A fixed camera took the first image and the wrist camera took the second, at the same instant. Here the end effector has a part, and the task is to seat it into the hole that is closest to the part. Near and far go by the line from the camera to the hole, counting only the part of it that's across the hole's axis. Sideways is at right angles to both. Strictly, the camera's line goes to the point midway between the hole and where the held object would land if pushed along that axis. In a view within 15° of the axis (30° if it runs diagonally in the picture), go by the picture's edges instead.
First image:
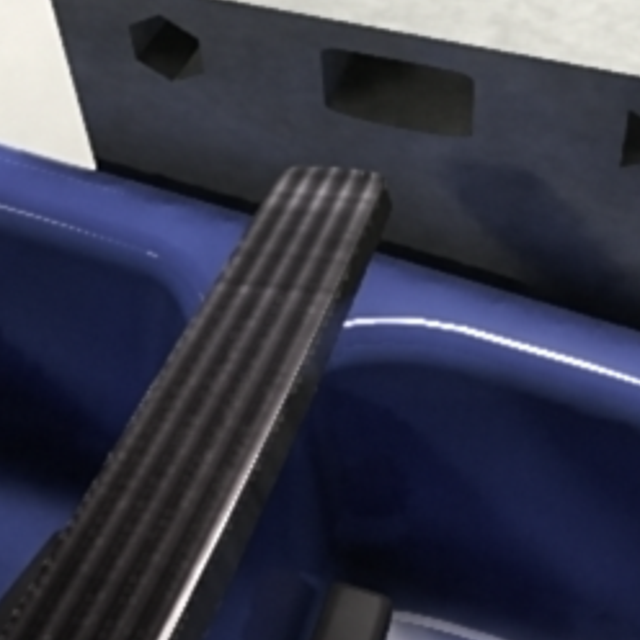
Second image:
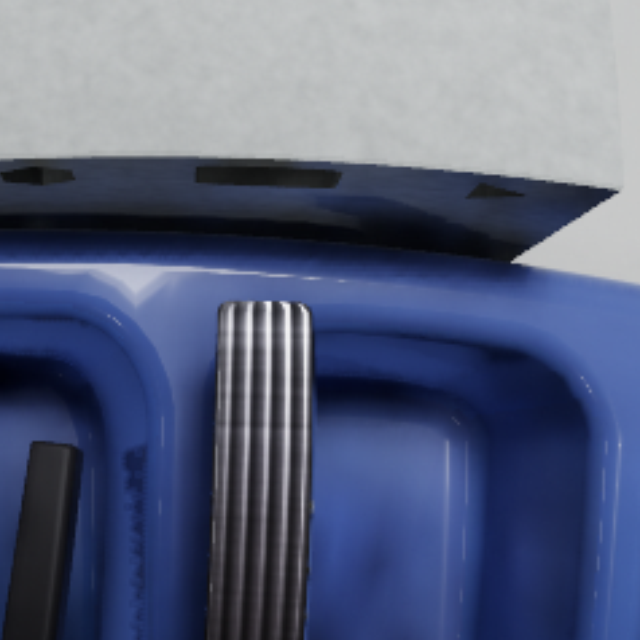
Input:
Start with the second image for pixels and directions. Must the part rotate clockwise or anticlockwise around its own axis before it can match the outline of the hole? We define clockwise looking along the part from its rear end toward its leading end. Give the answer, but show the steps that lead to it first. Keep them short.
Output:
Across its leading end, its midline runs from [220, 301] to [313, 304]
Matched to the hole, that would run from [219, 300] to [313, 306]
So it's rolled about 11° anticlockwise
Final answer: Clockwise
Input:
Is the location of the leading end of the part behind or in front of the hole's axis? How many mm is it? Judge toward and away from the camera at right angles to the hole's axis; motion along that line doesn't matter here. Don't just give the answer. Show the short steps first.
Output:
The second image: leading end at [266, 302], hole at [267, 177]
The first image: leading end at [340, 182], hole at [397, 94]
Let g be the gap along the axis, d the offset away from the second image's camera, and s the offset to the right in the second image
s ≈ -0.5 mm
In the second image it looks 15.8 mm out along the axis: 0.97 g + 0.24 d = 15.8
In the first image it looks 10.6 mm out along the axis: 0.7 g + 0.65 d - 0.29 s = 10.6
Solving: g = 16.8 mm, d = -2.0 mm
Final answer: In front, 2.0 mm
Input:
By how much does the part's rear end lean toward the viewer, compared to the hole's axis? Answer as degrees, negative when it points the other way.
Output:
-1
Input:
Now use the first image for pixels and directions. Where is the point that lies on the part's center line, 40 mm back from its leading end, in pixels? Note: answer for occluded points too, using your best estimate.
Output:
[143, 556]
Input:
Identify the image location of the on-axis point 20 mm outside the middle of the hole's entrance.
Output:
[335, 219]
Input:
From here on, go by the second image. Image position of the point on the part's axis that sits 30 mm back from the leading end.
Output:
[259, 541]
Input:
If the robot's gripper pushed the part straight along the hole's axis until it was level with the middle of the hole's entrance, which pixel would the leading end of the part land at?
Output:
[263, 173]
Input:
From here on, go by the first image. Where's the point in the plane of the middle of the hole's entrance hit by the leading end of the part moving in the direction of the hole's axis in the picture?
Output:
[391, 80]
